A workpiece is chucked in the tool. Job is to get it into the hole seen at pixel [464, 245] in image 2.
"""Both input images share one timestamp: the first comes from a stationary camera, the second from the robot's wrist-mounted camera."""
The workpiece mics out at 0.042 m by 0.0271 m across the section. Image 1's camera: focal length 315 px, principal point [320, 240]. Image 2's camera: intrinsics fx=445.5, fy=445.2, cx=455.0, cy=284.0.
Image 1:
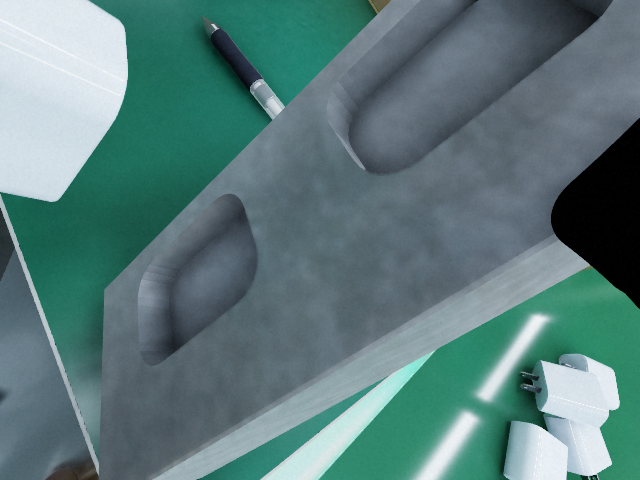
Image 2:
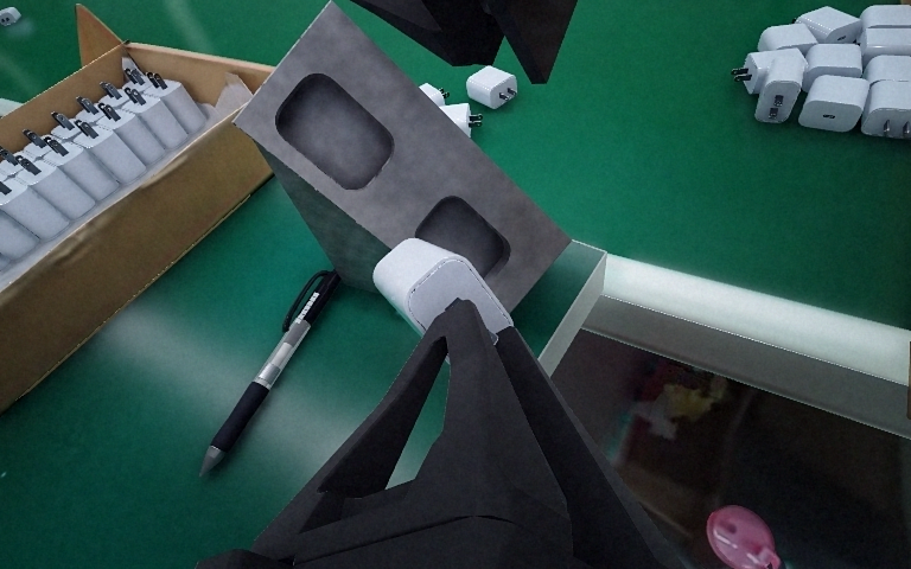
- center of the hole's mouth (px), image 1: [188, 277]
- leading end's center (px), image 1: [86, 118]
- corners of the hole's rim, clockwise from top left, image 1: [136, 276], [235, 180], [267, 279], [140, 378]
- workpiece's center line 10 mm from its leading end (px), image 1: [27, 95]
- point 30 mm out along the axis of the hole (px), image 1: [50, 245]
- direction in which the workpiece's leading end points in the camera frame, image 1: [0.59, 0.15, 0.79]
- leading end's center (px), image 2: [420, 288]
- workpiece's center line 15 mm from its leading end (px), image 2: [433, 297]
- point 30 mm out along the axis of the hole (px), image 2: [483, 257]
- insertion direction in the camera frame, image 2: [-0.25, -0.25, 0.93]
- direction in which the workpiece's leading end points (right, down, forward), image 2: [-0.40, -0.22, 0.89]
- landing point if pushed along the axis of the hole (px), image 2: [409, 271]
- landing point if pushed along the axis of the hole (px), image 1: [203, 180]
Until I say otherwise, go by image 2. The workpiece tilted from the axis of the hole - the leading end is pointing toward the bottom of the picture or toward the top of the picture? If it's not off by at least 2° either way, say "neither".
neither
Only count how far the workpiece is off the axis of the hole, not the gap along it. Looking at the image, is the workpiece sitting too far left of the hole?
Yes
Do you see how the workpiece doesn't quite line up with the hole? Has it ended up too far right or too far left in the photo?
It's ended up too far left.
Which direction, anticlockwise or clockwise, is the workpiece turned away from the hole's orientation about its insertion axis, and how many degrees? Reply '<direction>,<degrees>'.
clockwise,11
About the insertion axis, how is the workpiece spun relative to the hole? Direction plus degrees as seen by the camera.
CW 11°
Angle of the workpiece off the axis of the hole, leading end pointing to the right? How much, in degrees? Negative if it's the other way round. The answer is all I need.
-9
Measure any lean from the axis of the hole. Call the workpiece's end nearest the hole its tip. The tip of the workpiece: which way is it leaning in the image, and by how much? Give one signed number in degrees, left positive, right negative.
9°
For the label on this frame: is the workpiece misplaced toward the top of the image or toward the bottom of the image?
Bottom
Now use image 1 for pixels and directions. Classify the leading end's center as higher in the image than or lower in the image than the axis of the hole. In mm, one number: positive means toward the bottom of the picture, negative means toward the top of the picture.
-26.9
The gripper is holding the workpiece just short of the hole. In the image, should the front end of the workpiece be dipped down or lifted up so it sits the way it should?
down
